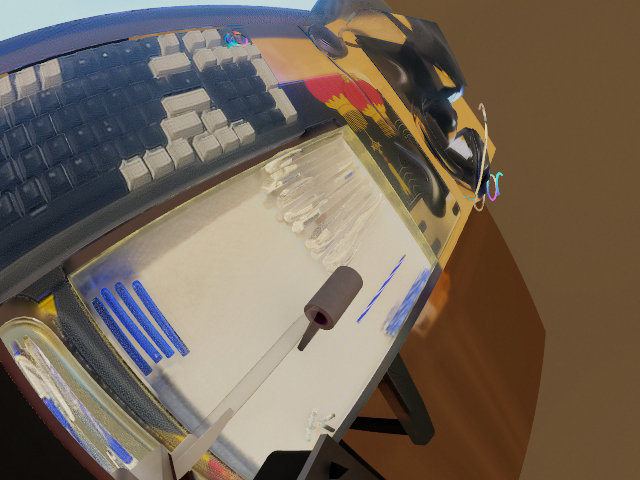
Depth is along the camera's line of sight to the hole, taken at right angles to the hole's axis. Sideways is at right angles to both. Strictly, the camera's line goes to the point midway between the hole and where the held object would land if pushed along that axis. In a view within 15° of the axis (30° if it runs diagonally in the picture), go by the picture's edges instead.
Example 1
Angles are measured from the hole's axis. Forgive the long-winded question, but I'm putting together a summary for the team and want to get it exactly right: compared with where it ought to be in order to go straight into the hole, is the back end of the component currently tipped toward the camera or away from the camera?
Toward
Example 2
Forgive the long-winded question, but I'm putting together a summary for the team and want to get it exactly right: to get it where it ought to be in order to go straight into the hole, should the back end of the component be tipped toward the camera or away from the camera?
Away
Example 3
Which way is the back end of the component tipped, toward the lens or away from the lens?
Toward the lens
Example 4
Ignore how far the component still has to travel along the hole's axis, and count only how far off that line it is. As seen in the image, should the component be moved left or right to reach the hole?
Right
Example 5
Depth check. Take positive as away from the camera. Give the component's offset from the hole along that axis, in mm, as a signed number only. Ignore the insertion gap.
-9.8
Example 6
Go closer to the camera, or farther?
Farther.
